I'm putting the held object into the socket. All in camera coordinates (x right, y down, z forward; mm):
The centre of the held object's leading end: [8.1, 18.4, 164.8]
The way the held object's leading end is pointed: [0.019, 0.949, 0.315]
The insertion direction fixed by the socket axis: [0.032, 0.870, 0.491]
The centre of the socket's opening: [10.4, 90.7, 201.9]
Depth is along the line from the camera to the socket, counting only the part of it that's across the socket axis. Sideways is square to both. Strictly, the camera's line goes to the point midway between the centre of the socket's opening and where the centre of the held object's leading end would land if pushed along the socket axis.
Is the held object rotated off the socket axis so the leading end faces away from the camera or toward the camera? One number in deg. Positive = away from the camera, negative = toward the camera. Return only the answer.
-11
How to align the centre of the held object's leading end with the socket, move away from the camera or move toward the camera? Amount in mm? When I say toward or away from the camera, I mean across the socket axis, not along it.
toward, 3.3 mm
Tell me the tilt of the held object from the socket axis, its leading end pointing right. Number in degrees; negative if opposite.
0
